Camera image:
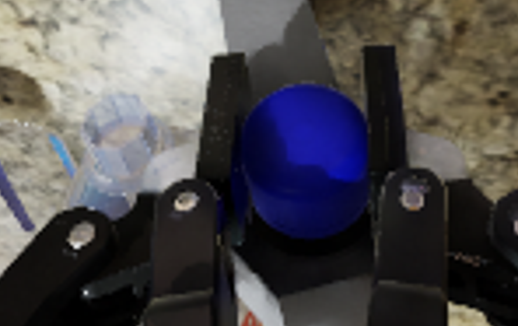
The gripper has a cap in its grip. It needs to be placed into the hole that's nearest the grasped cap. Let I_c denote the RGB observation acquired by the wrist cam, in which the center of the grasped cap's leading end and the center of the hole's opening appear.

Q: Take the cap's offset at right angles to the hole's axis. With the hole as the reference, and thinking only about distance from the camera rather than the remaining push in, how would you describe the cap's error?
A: Further from the camera than the target

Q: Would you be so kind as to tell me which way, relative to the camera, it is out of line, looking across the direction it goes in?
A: Away from the camera
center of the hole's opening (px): (312, 189)
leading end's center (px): (311, 179)
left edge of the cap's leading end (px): (250, 190)
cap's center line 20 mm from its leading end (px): (303, 133)
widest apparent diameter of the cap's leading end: 124 px
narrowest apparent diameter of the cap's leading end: 113 px
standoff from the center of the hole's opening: 1.9 mm
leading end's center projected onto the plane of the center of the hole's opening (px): (312, 183)
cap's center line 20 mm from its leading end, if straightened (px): (302, 130)
